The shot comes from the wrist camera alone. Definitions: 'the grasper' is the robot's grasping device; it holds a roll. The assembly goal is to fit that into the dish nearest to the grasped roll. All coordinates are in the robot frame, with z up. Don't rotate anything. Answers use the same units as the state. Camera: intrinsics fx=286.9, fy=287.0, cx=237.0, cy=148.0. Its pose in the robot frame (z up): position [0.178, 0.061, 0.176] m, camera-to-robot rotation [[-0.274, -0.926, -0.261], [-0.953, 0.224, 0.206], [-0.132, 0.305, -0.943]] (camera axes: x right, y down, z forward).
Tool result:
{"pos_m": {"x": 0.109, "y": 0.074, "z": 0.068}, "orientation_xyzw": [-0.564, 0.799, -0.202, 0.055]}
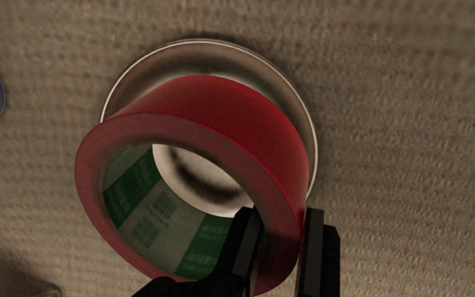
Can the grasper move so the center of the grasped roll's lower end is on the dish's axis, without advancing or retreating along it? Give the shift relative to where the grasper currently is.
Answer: {"x": 0.000, "y": 0.011, "z": 0.000}
